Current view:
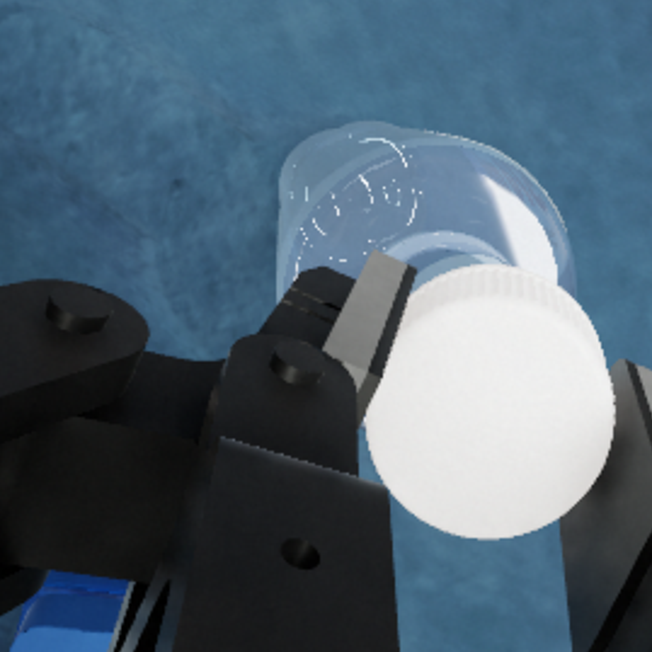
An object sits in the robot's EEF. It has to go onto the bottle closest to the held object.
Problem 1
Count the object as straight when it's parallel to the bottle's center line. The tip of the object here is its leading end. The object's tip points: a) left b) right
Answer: b
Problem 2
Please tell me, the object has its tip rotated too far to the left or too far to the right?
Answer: Too far to the right.
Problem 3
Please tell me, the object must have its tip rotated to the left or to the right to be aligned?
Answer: To the left.
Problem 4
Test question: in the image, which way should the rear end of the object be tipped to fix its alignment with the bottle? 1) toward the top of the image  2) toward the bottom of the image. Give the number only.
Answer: 1
